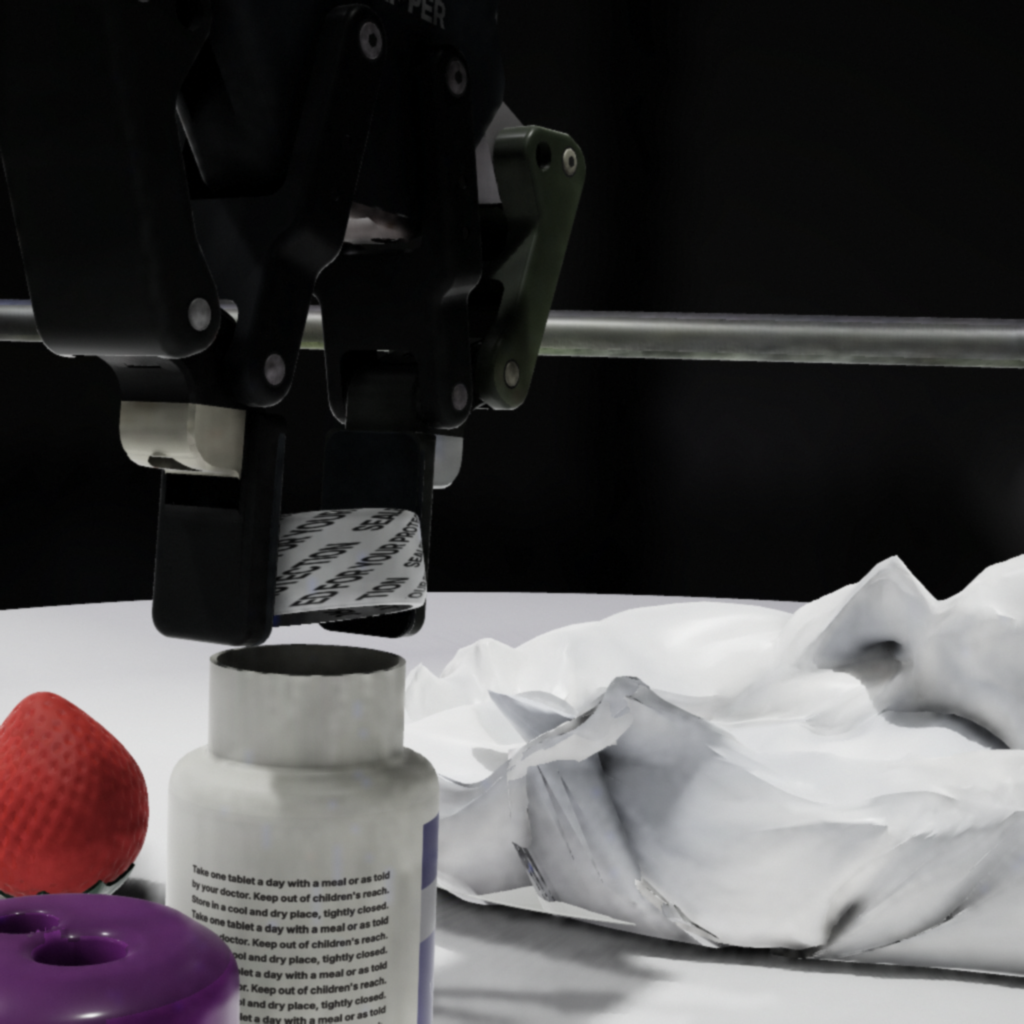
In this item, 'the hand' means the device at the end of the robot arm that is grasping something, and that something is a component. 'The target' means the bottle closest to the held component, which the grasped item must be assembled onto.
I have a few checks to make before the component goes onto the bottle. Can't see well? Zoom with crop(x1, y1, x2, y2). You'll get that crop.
crop(90, 400, 450, 760)
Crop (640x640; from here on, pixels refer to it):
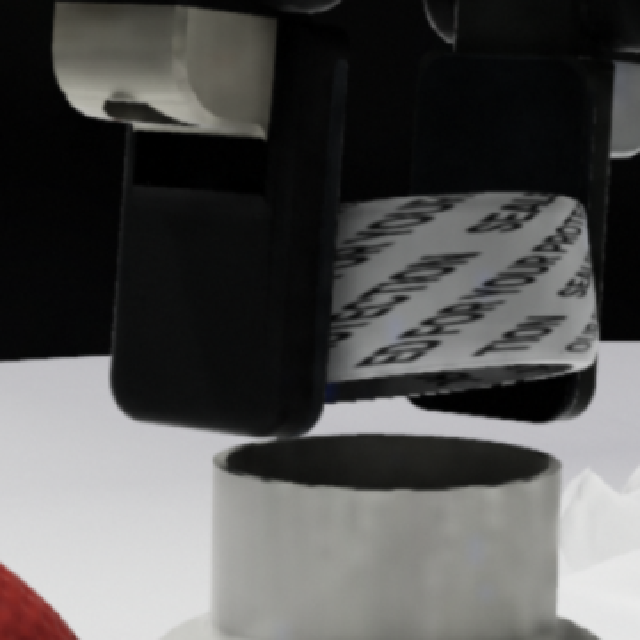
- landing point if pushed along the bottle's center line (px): (398, 452)
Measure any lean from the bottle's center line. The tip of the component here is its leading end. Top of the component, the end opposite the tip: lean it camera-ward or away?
Camera-ward
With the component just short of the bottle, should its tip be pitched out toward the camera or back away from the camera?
Back away from the camera
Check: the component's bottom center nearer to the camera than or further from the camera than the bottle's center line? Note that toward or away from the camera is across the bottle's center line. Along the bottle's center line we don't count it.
further
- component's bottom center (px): (400, 386)
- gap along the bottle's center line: 6.6 mm
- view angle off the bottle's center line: 81°
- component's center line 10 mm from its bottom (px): (390, 285)
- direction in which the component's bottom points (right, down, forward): [0.11, 0.99, -0.11]
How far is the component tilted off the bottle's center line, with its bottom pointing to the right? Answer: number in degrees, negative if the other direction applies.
7
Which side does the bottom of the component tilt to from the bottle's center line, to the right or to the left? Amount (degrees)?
7° right
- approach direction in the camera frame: [-0.03, 1.00, 0.07]
